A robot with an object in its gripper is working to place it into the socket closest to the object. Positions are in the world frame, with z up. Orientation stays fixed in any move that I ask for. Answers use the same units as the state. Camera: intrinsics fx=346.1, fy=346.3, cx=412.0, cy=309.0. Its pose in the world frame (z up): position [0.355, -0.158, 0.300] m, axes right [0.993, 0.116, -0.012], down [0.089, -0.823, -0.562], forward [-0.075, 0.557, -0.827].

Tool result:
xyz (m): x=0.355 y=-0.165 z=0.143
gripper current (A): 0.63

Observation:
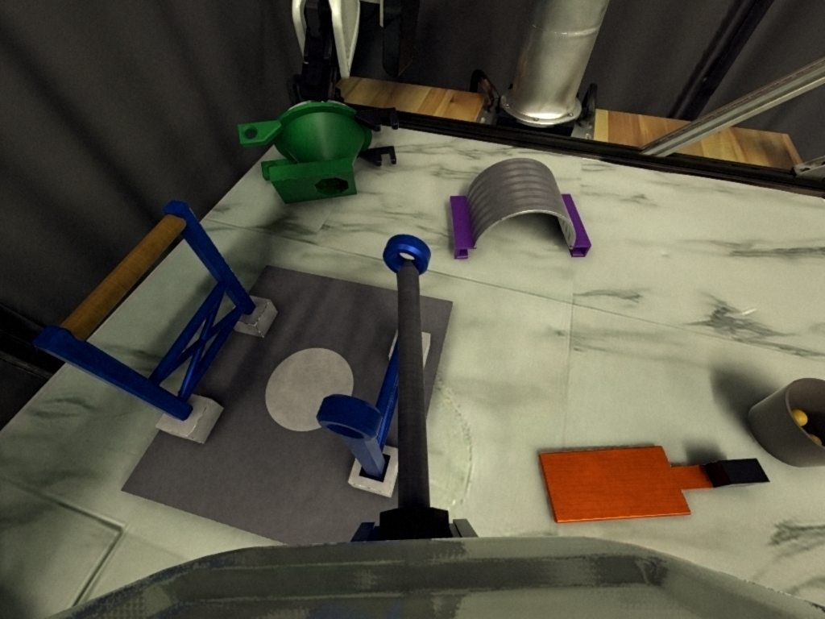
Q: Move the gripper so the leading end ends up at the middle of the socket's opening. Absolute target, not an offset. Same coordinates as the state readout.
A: x=0.352 y=-0.163 z=0.139
